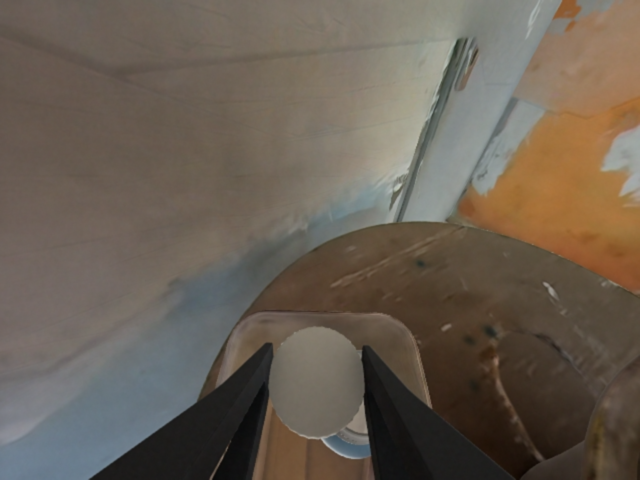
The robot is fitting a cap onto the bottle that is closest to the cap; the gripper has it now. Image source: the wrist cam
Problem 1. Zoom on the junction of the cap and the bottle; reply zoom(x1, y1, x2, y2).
zoom(220, 210, 490, 480)
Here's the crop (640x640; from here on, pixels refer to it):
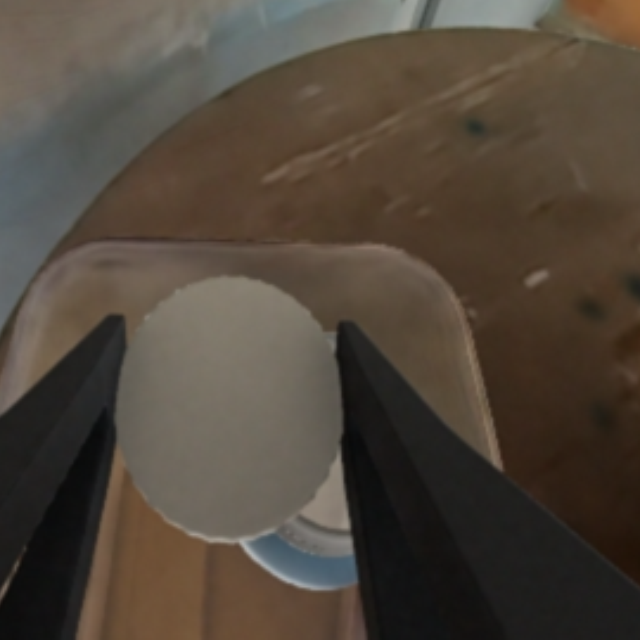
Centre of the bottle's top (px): [335, 424]
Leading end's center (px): [229, 405]
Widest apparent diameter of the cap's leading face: 244 px
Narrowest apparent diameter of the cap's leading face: 209 px
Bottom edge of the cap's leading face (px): [228, 543]
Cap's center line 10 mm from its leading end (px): [229, 393]
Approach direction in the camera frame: [0.00, 0.67, 0.74]
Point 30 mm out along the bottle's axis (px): [362, 387]
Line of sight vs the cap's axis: 11 deg
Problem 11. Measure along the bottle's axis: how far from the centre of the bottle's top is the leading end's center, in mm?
Can't tell exactly from nearly end-on: roughly 0 to 9 mm. A side view would settle it.
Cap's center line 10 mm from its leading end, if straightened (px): [229, 393]
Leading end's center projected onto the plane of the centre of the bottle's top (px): [229, 407]
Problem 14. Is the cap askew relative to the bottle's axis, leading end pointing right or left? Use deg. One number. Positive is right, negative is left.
0
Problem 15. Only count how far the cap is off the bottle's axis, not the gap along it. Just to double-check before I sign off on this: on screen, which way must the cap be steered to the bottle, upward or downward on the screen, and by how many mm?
Downward, 2.8 mm
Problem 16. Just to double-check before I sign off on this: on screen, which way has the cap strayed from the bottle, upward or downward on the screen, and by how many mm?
Upward, 2.8 mm
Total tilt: 0 deg
